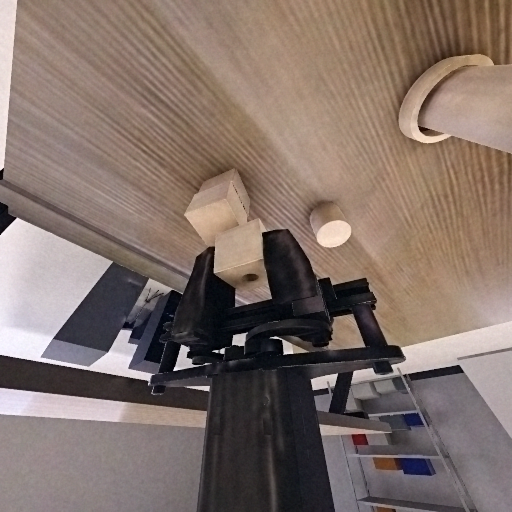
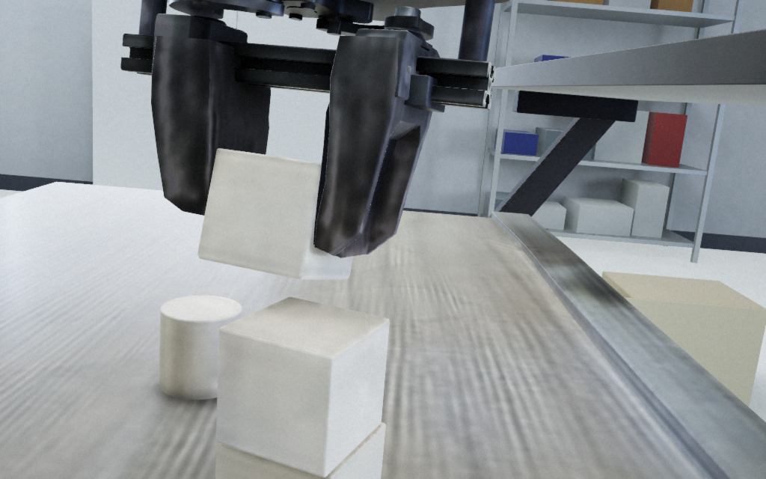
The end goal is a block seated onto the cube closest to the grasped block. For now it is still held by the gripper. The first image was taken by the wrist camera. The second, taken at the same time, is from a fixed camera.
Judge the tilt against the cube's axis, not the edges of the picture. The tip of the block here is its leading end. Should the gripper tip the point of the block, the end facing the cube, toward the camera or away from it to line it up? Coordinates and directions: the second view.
Away from it
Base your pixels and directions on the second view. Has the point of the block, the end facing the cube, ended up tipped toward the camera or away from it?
Toward the camera
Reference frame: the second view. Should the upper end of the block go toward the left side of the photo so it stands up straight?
Yes
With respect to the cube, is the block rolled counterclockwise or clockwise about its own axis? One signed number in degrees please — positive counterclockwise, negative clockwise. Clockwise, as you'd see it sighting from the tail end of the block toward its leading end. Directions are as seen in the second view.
3
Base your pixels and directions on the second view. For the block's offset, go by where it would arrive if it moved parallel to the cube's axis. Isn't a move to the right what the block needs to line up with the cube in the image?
Yes
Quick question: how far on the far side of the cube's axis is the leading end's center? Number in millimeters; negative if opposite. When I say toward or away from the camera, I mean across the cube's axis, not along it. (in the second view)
19.2
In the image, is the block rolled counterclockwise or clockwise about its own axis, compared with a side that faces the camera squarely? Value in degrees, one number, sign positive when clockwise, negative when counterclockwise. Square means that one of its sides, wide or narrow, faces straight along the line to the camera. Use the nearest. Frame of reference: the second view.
27
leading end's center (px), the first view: (247, 239)
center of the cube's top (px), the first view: (216, 226)
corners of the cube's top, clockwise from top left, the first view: (183, 214), (225, 198), (246, 237), (209, 249)
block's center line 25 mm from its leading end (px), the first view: (249, 274)
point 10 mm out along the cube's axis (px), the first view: (213, 236)
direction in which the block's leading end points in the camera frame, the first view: [-0.08, -0.83, 0.55]
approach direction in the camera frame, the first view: [0.00, -0.69, 0.72]
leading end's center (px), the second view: (276, 269)
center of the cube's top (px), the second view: (308, 322)
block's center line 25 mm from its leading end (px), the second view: (293, 174)
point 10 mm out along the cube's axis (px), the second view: (311, 281)
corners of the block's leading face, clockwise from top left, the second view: (194, 258), (256, 261), (350, 280), (301, 280)
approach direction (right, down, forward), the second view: [-0.08, 0.97, 0.21]
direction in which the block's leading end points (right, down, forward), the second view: [-0.18, 0.98, 0.00]
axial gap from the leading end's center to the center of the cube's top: 7.1 mm
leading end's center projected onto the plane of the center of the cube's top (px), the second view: (275, 296)
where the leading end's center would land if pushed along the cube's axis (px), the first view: (247, 233)
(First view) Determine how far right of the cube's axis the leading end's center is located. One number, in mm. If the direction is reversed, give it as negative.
20.9
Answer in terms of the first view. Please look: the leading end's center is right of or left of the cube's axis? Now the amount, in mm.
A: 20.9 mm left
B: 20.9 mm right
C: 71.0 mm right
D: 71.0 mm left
B
